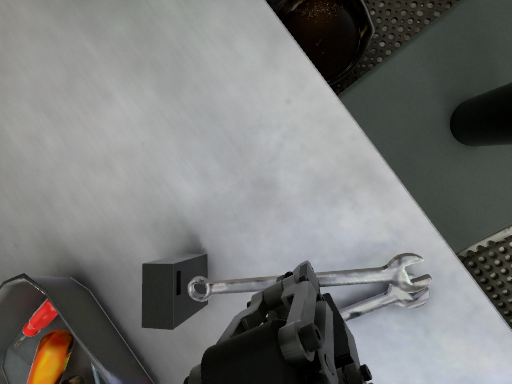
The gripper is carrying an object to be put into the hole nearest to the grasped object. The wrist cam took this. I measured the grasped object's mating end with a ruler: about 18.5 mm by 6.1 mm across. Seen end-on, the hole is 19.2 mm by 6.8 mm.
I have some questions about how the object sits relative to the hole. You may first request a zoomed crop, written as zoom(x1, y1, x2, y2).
zoom(120, 234, 270, 384)
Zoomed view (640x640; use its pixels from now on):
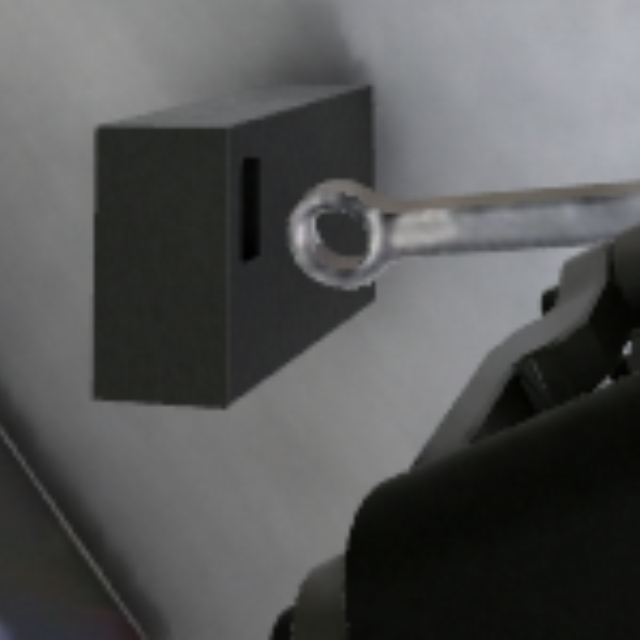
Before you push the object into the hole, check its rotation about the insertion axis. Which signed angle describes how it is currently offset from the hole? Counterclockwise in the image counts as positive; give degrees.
+17.8°
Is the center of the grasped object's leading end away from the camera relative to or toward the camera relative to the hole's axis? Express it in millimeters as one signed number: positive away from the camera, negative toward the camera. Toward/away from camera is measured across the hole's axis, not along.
-9
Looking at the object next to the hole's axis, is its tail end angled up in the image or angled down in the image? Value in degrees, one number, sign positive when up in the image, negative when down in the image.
5.3
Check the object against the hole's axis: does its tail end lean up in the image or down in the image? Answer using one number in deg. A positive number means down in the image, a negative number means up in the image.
-5.3
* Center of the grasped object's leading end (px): [293, 237]
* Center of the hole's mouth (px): [250, 208]
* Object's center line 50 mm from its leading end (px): [564, 216]
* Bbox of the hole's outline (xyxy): [240, 153, 259, 265]
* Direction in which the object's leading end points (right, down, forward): [-0.97, 0.14, 0.21]
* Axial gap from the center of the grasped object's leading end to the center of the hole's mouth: 15 mm
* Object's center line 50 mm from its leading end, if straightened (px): [564, 245]
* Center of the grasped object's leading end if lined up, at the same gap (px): [320, 209]
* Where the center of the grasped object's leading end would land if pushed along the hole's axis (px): [220, 235]
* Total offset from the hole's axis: 11 mm
